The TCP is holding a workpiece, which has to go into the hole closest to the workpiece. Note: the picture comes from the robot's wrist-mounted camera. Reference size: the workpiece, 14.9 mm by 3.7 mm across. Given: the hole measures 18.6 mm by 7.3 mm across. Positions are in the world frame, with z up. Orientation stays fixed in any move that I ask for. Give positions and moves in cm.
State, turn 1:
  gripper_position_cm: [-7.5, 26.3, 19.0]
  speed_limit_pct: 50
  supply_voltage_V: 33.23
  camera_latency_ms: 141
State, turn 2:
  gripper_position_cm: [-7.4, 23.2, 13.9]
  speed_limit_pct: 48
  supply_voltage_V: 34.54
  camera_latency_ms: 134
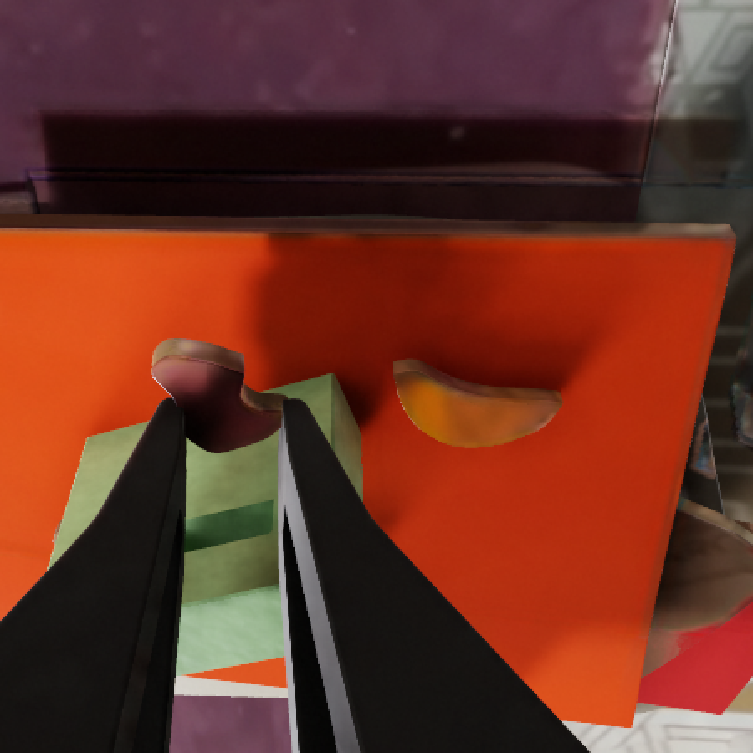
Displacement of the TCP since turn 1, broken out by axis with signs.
[0.1, -3.1, -5.1]
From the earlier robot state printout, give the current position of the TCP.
[-7.4, 23.2, 13.9]
